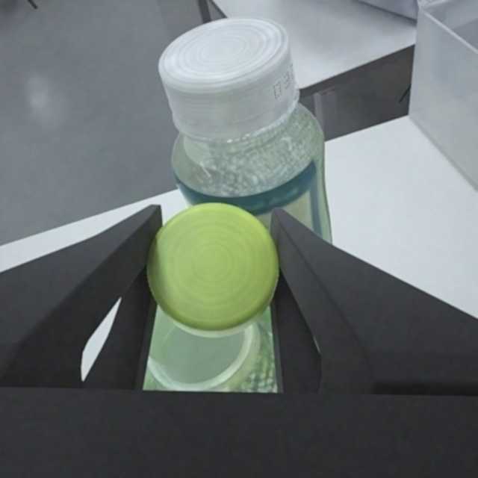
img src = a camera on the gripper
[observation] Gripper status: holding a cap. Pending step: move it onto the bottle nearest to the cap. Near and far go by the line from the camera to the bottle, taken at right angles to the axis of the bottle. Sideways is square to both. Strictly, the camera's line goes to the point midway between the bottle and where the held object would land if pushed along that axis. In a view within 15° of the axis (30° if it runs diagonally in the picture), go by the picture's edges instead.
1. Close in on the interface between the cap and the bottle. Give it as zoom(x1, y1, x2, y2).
zoom(100, 170, 360, 430)
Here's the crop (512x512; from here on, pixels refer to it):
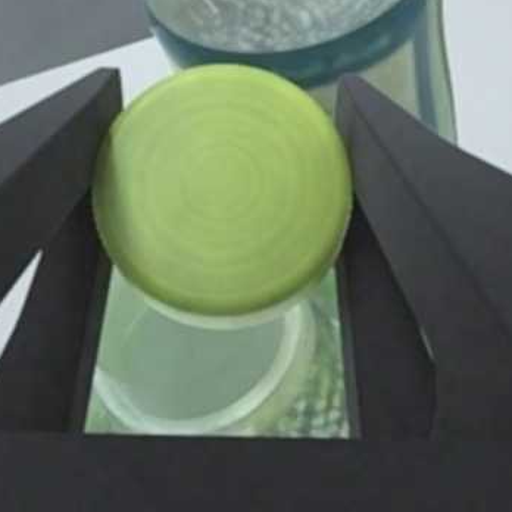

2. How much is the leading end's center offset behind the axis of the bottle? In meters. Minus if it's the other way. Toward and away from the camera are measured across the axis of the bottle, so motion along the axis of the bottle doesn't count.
0.0022

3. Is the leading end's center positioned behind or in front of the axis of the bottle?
Behind

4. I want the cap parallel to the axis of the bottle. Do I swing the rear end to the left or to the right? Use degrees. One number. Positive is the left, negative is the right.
1

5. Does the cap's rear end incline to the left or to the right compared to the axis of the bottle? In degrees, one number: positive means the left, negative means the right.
-1

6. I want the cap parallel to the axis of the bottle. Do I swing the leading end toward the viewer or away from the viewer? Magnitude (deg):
Toward, 25°
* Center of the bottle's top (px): [169, 290]
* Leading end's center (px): [225, 206]
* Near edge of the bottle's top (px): [206, 373]
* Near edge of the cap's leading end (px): [279, 316]
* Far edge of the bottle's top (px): [138, 219]
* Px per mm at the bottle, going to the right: 7.9
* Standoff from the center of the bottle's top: 0.0077 m
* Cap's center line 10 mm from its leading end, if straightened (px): [205, 157]
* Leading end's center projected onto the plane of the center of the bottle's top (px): [239, 239]
